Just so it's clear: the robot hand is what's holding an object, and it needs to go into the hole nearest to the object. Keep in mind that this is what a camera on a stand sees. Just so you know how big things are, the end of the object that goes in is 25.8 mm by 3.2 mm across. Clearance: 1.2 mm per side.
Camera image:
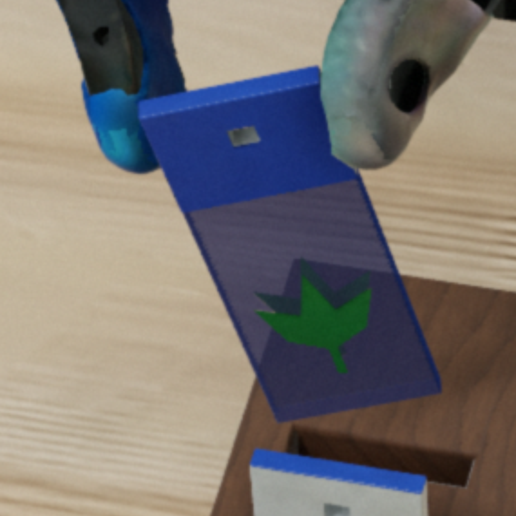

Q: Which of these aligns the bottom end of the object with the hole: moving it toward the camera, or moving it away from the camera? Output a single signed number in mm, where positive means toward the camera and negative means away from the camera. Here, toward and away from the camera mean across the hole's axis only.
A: 0.1
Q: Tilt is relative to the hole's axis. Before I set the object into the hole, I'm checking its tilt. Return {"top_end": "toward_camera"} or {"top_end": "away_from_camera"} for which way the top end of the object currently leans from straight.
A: {"top_end": "toward_camera"}
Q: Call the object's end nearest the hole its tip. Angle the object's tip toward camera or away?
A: toward
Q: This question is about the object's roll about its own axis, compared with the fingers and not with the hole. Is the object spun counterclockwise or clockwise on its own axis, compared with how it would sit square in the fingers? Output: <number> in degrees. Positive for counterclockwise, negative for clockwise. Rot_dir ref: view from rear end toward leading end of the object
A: 14.9
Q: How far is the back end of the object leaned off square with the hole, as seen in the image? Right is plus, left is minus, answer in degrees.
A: -11.9°
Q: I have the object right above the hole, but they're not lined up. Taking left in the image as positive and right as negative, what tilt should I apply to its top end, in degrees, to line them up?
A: -11.9°
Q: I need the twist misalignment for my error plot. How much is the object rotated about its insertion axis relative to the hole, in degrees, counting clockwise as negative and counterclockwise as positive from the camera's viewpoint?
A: 15.5°
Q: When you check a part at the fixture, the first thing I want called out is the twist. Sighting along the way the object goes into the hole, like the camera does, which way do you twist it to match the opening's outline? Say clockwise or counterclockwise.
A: clockwise
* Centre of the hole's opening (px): [380, 455]
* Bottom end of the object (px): [358, 400]
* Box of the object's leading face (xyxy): [276, 377, 442, 424]
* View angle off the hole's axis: 38.8 deg
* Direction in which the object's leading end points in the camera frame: [0.28, 0.55, 0.79]
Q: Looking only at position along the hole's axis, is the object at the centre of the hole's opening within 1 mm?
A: No
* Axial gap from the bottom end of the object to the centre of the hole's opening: 13.4 mm
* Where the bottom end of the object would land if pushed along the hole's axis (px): [361, 455]
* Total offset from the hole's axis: 2.9 mm
